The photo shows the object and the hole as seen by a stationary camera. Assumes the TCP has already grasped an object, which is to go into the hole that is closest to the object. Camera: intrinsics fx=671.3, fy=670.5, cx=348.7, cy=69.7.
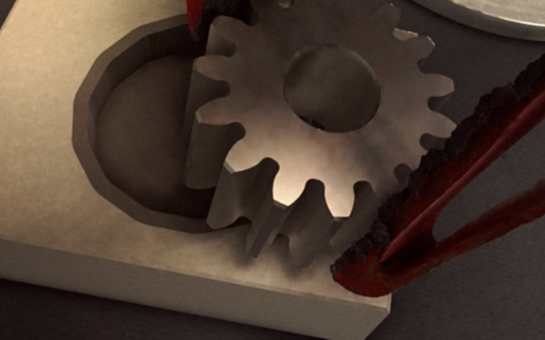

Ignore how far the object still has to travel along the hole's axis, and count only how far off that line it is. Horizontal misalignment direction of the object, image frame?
right
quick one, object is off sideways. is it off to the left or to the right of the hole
to the right
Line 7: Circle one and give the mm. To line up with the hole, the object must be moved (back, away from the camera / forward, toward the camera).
Back, away from the camera, 11 mm
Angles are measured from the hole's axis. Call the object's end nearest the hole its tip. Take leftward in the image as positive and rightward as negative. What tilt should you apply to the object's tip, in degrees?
-6°
